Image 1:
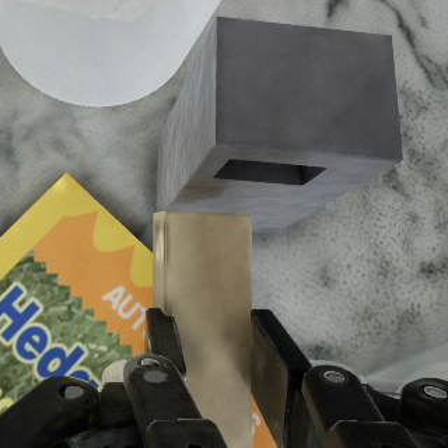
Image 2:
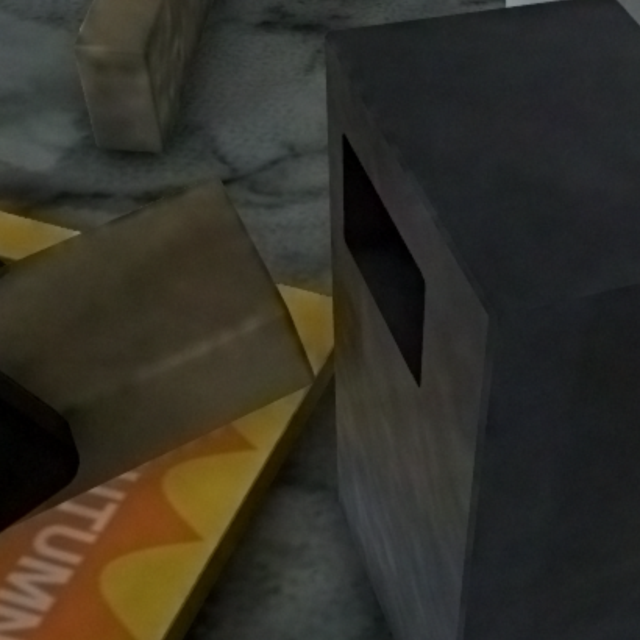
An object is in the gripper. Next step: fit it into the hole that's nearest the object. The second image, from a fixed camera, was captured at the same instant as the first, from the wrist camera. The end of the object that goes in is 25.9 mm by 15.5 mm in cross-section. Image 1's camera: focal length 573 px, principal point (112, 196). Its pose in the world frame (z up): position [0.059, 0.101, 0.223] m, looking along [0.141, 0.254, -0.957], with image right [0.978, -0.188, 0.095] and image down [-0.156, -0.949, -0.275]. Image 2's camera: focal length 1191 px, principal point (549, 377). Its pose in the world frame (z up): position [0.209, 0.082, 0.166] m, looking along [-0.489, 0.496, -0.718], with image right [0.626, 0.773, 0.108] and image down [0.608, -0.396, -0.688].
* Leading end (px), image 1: (200, 213)
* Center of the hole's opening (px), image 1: (268, 173)
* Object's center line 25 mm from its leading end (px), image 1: (199, 299)
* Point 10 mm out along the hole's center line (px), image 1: (268, 207)
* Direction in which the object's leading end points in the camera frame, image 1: [0.02, -1.00, 0.05]
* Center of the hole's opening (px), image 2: (380, 258)
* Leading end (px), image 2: (267, 277)
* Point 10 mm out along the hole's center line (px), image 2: (293, 276)
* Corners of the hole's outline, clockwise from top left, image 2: (341, 128), (425, 280), (420, 391), (344, 240)
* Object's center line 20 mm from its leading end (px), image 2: (114, 344)
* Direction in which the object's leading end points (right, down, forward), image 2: [0.88, -0.42, 0.22]
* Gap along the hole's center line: 9.3 mm
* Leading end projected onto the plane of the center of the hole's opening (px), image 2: (339, 262)
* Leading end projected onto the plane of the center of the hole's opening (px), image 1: (201, 182)
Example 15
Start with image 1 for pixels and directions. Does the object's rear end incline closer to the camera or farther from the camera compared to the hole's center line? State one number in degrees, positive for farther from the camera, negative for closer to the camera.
14
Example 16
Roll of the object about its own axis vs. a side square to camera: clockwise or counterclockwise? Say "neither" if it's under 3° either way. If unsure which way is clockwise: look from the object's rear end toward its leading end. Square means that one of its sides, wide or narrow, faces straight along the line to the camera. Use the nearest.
Clockwise
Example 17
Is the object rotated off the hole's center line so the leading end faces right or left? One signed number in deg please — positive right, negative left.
1
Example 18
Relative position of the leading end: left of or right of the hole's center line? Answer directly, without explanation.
Left
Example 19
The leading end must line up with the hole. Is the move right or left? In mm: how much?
18.8 mm right
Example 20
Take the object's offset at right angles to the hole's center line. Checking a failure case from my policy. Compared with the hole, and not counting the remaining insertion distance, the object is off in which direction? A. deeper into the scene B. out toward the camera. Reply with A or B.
A
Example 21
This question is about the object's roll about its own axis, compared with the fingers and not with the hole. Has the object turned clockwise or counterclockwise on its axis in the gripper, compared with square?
Clockwise
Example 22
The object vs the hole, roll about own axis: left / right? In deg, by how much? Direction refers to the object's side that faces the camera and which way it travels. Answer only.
4° right
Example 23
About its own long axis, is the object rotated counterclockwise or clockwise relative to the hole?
Clockwise
